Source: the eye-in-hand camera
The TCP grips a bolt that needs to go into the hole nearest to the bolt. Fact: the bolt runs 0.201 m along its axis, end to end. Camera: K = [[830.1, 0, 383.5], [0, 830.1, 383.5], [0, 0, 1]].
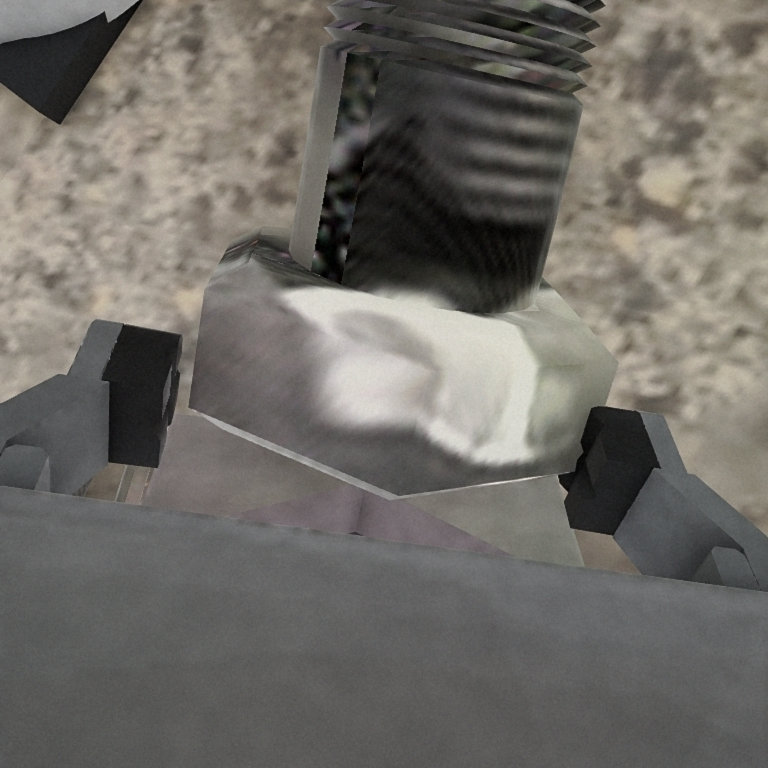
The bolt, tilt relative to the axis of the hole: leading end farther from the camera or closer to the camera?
Closer
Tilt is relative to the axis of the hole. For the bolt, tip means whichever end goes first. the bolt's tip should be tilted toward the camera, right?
no
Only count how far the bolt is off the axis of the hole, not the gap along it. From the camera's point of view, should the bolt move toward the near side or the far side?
Toward the near side.
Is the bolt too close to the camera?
No.
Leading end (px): (380, 417)
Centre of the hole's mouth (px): (365, 607)
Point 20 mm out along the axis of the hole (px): (382, 537)
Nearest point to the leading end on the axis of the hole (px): (398, 469)
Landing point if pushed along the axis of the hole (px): (352, 551)
